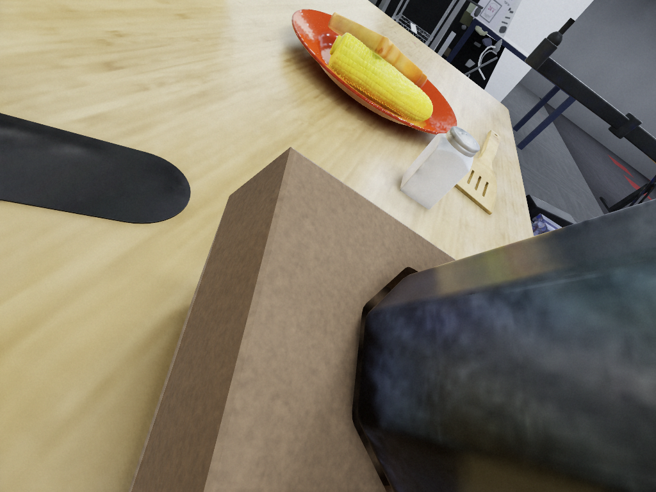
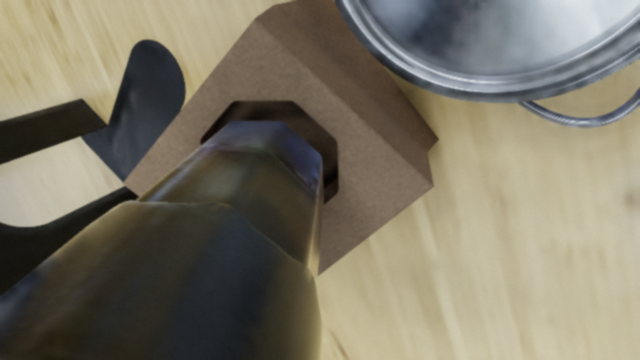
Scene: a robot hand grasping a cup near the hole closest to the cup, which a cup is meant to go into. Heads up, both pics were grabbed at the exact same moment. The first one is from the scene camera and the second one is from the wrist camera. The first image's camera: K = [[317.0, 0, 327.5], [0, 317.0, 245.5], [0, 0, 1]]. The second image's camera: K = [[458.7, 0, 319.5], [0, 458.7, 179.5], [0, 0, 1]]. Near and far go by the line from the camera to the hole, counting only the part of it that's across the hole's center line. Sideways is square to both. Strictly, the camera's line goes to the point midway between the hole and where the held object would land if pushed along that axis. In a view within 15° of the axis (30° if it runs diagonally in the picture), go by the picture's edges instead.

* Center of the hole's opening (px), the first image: (430, 378)
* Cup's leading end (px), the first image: (425, 379)
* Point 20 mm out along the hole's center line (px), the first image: (507, 384)
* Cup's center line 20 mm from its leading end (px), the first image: (506, 385)
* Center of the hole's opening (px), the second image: (270, 166)
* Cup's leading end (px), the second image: (263, 176)
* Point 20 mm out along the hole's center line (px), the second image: (258, 189)
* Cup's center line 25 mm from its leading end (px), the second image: (248, 206)
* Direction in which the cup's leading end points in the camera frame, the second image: [0.13, -0.46, 0.88]
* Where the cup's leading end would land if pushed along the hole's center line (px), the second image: (264, 174)
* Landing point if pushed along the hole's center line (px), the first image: (419, 379)
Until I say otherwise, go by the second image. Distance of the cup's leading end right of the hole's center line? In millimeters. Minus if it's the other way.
0
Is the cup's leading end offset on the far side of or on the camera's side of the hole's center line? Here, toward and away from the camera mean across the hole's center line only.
Far side
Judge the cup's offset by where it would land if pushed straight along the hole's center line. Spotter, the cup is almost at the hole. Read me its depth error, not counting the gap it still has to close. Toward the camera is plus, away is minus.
-5 mm
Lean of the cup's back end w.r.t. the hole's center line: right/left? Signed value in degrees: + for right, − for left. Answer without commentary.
-0.7
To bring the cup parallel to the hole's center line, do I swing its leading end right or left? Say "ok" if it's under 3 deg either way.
ok
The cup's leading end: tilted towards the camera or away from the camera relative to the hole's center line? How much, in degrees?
1.0 deg away
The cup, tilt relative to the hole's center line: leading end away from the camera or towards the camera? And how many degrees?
1.0 deg away
